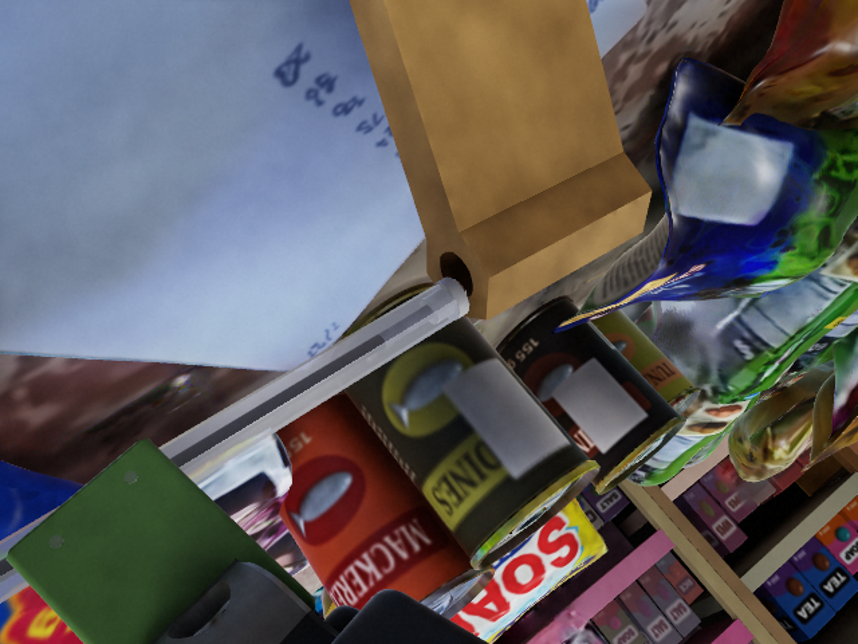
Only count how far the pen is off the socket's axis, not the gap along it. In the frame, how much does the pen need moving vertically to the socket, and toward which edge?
3.3 mm, toward the top edge
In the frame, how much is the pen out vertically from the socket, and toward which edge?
3.3 mm, toward the bottom edge
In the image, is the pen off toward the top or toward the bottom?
Bottom
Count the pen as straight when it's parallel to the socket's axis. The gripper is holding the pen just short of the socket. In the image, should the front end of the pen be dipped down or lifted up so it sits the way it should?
down
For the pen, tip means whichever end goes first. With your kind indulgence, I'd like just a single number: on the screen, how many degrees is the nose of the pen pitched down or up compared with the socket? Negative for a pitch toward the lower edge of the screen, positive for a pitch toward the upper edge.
+3°
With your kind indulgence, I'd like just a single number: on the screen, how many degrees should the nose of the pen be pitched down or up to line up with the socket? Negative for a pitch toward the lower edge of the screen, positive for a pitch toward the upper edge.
-3°
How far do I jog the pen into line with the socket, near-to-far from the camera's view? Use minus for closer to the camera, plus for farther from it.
-1.6 mm
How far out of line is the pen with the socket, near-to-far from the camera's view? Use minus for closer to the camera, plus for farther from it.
+1.6 mm
